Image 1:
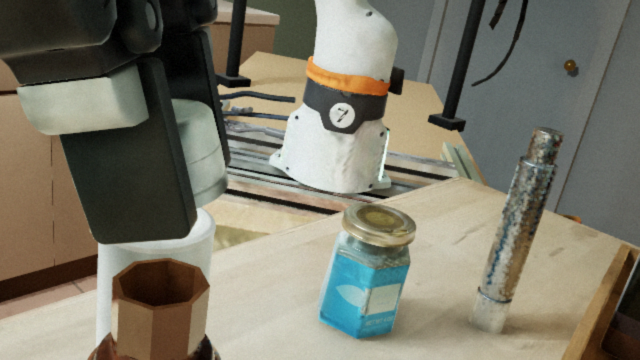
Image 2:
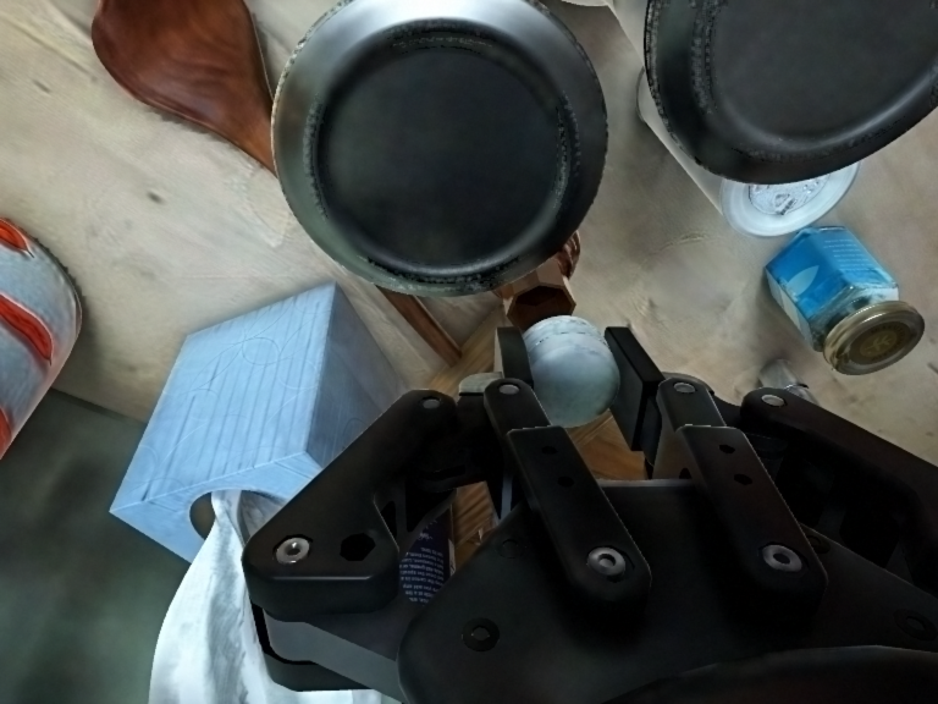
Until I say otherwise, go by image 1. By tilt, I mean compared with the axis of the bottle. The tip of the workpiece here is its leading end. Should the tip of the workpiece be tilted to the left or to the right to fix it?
The tip should be tilted to the left.
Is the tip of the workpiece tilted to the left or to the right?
The tip is tilted to the right.
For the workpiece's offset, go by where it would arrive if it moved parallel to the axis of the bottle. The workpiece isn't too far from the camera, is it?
Yes, it is.
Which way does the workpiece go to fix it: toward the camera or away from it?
Toward the camera, 2 mm.
